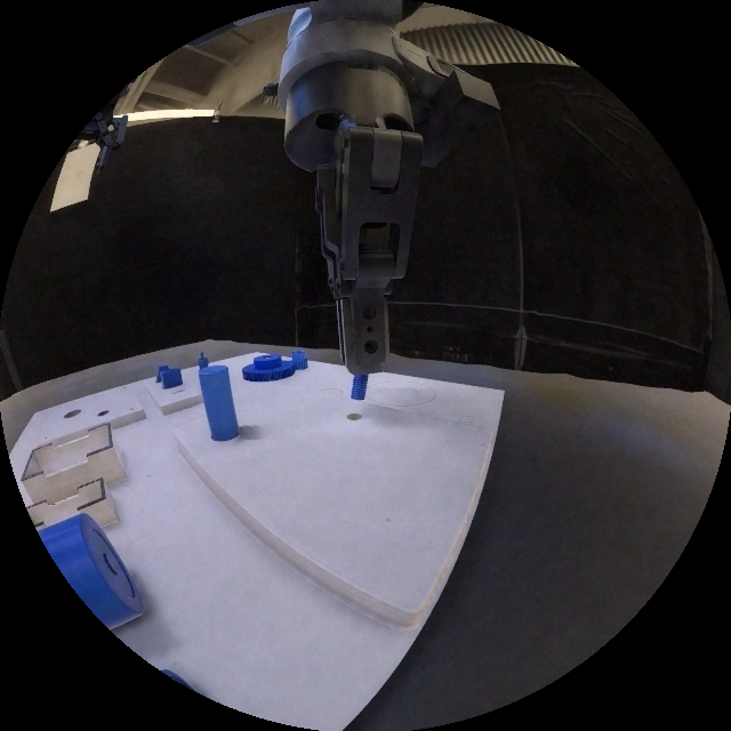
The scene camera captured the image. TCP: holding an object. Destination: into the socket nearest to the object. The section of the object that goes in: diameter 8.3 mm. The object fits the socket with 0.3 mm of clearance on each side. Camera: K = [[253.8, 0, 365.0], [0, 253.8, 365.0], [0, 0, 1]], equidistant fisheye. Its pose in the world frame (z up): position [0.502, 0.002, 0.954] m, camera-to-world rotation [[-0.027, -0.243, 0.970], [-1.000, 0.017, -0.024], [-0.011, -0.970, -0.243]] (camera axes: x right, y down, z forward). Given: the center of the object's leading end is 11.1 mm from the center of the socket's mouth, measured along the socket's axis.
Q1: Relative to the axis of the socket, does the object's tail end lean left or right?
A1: Right
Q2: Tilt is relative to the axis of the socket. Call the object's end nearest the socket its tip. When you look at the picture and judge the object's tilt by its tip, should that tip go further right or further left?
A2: The tip should go further right.
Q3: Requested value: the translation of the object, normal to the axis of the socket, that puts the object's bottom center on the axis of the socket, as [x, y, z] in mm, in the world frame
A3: [-0.7, 2.0, 0.0]
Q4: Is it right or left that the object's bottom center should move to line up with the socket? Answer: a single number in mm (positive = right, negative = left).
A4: -2.0
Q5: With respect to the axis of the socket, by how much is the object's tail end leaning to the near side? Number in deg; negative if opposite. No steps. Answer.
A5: -5
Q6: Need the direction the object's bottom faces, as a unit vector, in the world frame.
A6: [-0.08, 0.17, -0.98]
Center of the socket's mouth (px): [354, 416]
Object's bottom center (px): [357, 398]
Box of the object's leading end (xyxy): [350, 395, 364, 400]
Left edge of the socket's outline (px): [346, 416]
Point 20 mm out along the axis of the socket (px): [353, 383]
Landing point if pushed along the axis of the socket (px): [358, 415]
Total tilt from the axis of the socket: 11°
